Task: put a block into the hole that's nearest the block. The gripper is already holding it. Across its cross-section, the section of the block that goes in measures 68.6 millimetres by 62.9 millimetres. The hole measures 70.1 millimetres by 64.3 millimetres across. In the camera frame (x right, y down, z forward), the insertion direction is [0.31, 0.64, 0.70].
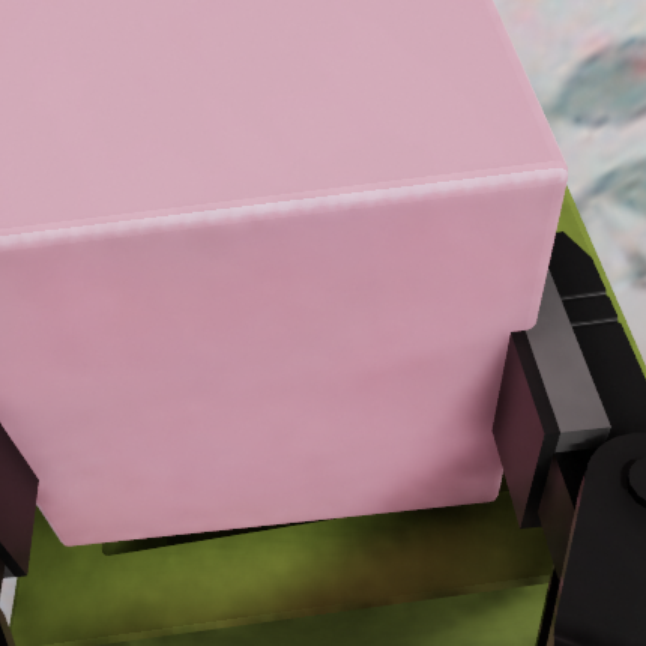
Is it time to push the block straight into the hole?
Not yet. Swing the block's rear end 8° left and 6° to the far side, pivoting on its leading end. Move the block 3.8 mm right and 2.9 mm to the far side. Then push it straight in.

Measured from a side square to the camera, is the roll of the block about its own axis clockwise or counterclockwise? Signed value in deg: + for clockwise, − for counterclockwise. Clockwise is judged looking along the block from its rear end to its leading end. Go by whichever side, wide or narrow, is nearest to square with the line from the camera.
6
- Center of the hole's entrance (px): [286, 367]
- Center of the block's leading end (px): [261, 361]
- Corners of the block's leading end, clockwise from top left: [86, 256], [420, 210], [499, 504], [62, 550]
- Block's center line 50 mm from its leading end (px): [217, 152]
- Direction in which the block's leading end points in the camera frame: [0.15, 0.63, 0.76]
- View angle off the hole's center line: 39°
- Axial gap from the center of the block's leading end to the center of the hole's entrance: 8.1 mm
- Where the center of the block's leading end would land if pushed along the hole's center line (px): [273, 386]
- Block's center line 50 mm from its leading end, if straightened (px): [159, 151]
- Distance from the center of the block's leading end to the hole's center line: 4.8 mm
